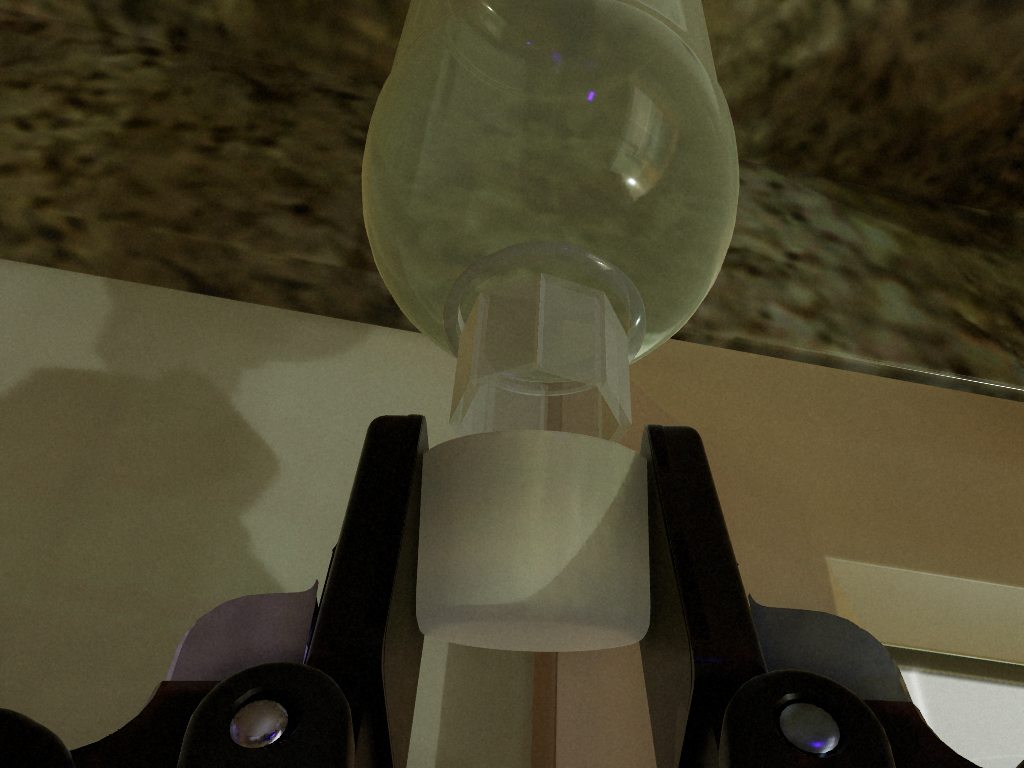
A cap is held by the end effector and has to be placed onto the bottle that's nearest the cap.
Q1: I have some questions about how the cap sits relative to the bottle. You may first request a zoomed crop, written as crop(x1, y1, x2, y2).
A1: crop(230, 200, 720, 690)
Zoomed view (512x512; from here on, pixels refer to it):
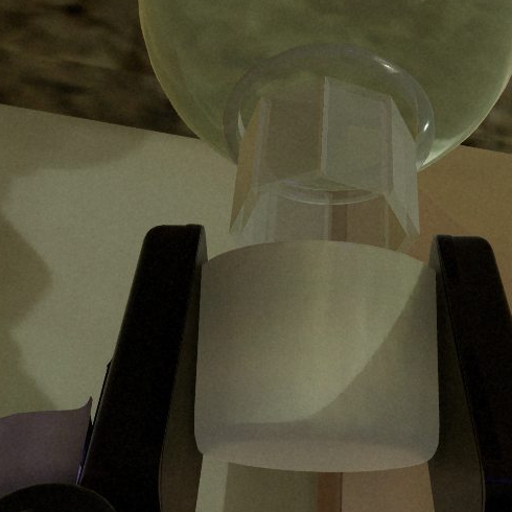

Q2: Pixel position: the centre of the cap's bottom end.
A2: [318, 283]

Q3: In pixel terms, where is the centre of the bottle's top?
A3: [323, 234]

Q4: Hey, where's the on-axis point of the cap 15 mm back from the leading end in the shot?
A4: [314, 416]

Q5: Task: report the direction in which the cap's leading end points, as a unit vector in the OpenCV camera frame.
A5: [0.04, -0.91, 0.41]

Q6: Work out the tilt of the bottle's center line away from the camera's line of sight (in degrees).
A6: 50.5 degrees

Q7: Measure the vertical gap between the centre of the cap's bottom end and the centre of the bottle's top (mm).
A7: 7.4 mm

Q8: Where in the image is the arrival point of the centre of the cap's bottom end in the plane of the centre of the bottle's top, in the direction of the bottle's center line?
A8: [320, 233]

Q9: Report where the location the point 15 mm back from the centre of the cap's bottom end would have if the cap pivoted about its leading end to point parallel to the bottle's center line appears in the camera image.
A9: [313, 400]

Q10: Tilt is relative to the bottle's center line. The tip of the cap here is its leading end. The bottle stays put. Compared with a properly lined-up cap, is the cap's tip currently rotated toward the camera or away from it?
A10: The tip is rotated 17.9° toward the camera.

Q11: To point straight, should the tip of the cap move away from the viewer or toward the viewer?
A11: away

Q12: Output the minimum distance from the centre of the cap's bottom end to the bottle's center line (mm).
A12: 0.4 mm
